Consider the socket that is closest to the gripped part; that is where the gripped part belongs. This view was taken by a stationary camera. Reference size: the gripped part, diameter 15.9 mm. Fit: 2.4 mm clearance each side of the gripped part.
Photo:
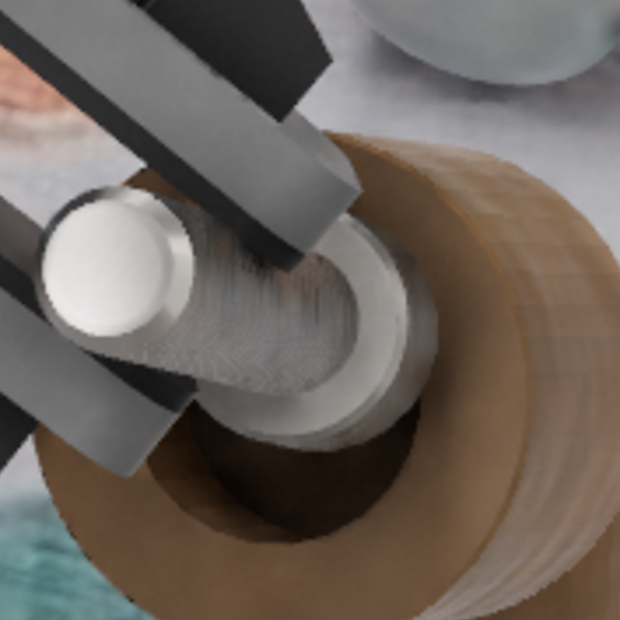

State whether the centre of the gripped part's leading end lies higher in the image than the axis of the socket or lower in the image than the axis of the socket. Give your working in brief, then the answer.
Leading end at (324, 332), socket at (272, 390)
Gap along the axis ≈ 2.1 mm
Pushed straight in, it lands at (333, 332)
Its miss has a component of 56.0 px toward the top of the picture
Scale that way ≈ 14.9 px/mm
Offset = 56.0 / 14.9 = 3.8 mm
So: Higher

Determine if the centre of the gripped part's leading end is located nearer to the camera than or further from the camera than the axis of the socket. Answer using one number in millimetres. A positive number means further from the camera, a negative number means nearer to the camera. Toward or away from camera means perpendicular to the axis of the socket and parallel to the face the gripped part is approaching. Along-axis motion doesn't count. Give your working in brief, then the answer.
Leading end at (324, 332), socket at (272, 390)
Gap along the axis ≈ 2.1 mm
Pushed straight in, it lands at (333, 332)
Its miss has a component of 63.4 px nearer to the camera
Scale that way ≈ 14.27 px/mm
Offset = 63.4 / 14.27 = 4.4 mm
So: -4.4

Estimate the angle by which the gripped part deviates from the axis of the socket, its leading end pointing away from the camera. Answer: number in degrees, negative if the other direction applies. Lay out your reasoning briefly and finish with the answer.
If it were straight, the gripped part would be seen about 17° from end-on
It's seen about 15° from end-on
Its rear end leans 17 - 15 = 2° nearer to the camera, so its leading end points further from the camera
So: +2
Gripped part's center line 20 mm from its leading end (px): (244, 308)
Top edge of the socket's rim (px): (265, 236)
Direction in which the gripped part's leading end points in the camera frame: [0.35, 0.13, 0.93]
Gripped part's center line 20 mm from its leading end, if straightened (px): (230, 334)
